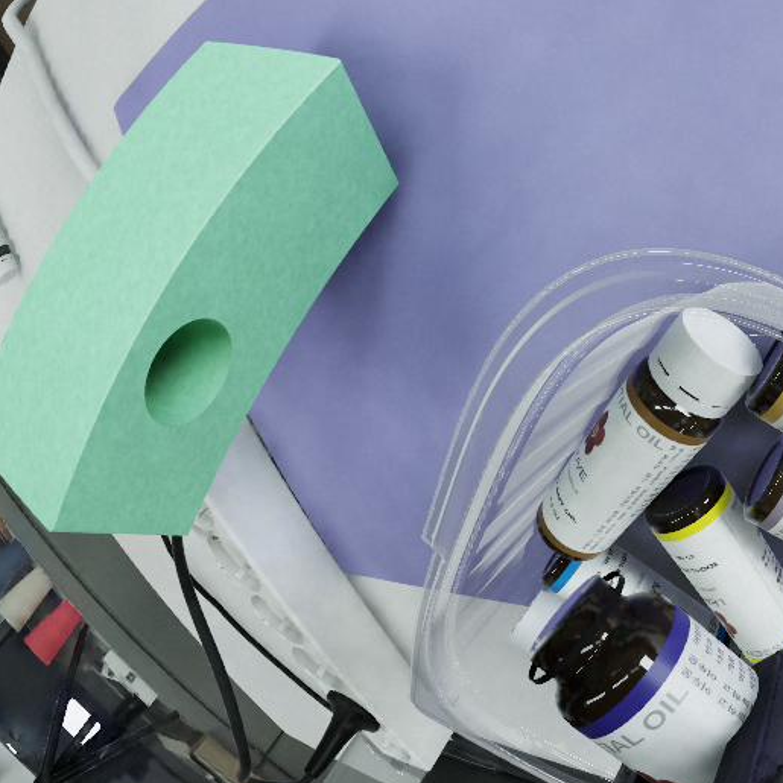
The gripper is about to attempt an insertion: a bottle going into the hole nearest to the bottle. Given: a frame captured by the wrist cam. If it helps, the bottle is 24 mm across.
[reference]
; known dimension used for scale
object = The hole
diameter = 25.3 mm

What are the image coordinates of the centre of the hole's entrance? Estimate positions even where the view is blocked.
(190, 373)
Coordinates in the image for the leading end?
(562, 616)
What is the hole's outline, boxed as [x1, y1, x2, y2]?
[144, 318, 231, 427]
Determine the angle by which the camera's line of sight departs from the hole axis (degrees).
48
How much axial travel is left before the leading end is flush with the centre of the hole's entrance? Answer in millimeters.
91.6 mm
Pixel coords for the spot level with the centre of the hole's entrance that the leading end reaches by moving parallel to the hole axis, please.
(145, 356)
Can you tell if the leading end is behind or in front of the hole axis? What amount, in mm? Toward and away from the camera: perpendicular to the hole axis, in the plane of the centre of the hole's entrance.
15.0 mm in front
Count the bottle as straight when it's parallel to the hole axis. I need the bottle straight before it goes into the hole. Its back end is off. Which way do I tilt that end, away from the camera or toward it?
Toward the camera.
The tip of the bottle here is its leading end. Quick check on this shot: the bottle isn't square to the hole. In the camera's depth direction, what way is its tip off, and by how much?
Toward the camera, 7°
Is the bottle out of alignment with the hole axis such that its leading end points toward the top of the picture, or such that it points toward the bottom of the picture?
up
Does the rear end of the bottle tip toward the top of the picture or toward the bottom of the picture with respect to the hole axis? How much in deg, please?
9 degrees down
